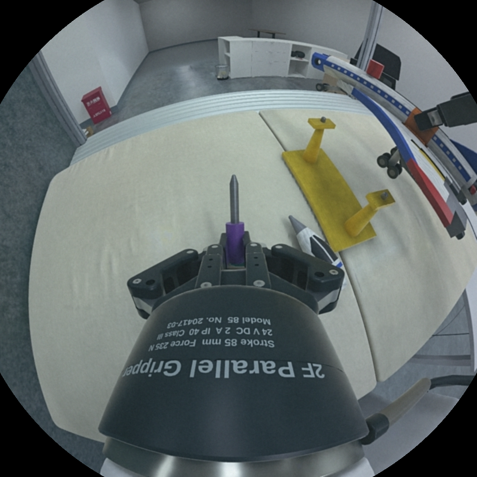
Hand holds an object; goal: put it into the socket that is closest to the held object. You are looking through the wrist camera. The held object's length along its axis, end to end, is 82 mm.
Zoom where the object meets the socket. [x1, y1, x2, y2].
[190, 190, 290, 290]
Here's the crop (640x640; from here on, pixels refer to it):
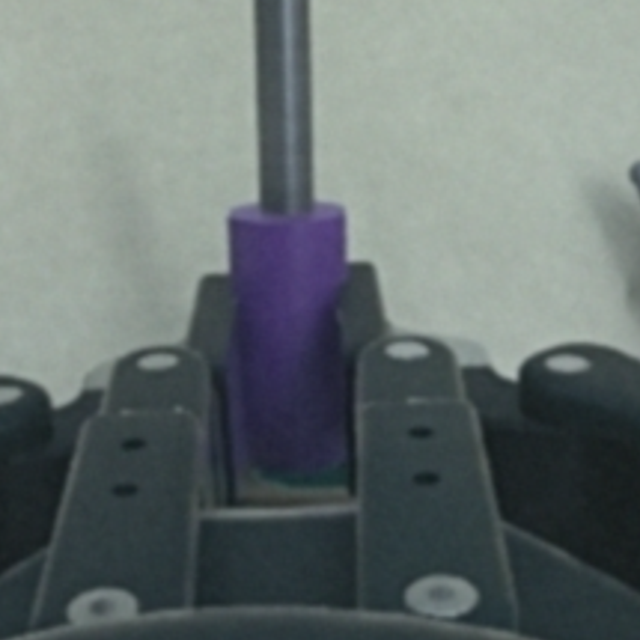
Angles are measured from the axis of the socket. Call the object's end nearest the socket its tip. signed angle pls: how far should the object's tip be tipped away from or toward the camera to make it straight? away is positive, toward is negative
-9°
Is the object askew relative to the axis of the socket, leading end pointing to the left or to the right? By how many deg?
1 degree right
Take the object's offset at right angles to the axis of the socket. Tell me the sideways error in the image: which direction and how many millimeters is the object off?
Left, 3.8 mm
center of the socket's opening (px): [318, 472]
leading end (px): [293, 452]
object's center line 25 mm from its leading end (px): [289, 295]
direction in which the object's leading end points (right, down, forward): [0.02, 0.96, 0.27]
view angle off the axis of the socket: 76 degrees
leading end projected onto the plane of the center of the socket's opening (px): [293, 472]
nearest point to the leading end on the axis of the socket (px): [318, 452]
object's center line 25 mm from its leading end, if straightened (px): [293, 290]
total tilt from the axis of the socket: 10 degrees
